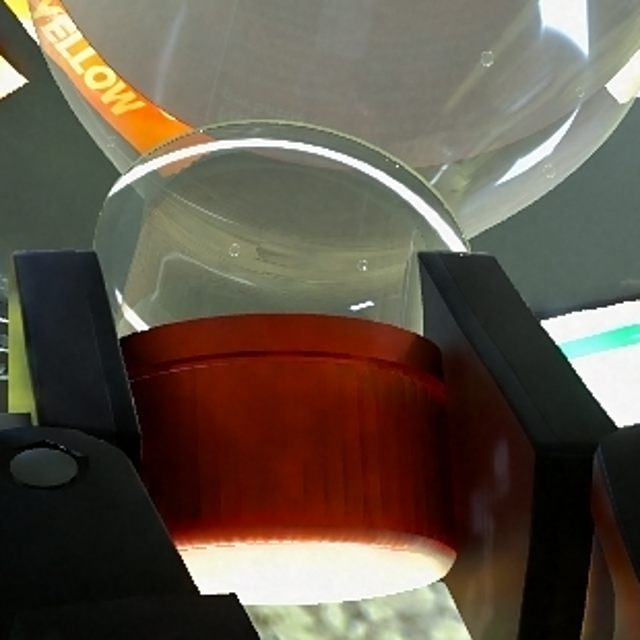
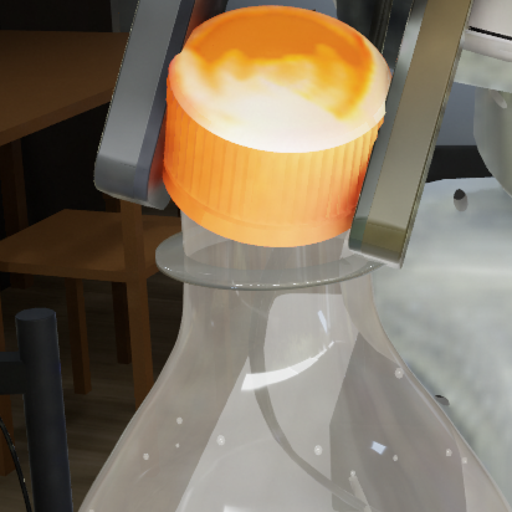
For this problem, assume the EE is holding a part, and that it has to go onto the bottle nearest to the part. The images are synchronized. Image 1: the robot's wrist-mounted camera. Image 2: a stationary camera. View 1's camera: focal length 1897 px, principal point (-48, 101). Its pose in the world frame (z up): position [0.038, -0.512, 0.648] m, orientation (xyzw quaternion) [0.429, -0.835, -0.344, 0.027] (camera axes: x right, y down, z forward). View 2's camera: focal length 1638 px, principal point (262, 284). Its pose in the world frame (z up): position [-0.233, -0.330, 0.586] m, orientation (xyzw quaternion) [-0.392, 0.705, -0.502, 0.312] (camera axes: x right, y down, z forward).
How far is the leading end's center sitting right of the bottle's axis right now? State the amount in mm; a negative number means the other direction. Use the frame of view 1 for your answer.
-0.1
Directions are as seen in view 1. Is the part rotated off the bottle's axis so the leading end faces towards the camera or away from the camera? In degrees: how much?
towards, 28 degrees
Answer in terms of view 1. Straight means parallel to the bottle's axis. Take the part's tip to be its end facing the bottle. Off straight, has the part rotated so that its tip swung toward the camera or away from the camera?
Toward the camera
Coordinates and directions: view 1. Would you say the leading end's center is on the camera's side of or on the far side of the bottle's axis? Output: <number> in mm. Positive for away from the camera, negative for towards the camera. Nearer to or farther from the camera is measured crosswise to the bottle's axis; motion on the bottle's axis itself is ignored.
0.4
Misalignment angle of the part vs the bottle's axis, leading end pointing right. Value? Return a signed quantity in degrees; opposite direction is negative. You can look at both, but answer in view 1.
-12
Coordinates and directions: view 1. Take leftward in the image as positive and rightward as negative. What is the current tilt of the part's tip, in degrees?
12°
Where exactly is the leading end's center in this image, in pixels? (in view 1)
(261, 369)
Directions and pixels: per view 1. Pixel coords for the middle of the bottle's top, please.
(278, 281)
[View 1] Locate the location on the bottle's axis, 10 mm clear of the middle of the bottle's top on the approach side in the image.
(263, 362)
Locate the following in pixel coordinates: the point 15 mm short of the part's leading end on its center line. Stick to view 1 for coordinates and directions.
(271, 551)
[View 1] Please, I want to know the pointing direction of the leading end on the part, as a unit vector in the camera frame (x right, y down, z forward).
[0.02, -0.91, 0.42]
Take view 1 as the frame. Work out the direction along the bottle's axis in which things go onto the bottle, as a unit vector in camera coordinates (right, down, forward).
[0.25, -0.60, 0.76]
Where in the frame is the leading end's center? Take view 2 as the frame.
(271, 168)
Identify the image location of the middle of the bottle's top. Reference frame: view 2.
(275, 242)
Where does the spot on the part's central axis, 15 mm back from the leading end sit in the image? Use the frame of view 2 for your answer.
(280, 81)
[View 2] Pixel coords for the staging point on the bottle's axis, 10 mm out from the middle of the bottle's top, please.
(272, 170)
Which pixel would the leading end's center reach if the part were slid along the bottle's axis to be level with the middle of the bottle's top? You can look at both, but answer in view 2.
(274, 243)
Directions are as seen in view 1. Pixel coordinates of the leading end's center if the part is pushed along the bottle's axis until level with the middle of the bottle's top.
(276, 284)
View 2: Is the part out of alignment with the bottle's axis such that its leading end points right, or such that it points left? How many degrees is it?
left, 7 degrees
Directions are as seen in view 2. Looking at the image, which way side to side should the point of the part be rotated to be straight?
Right
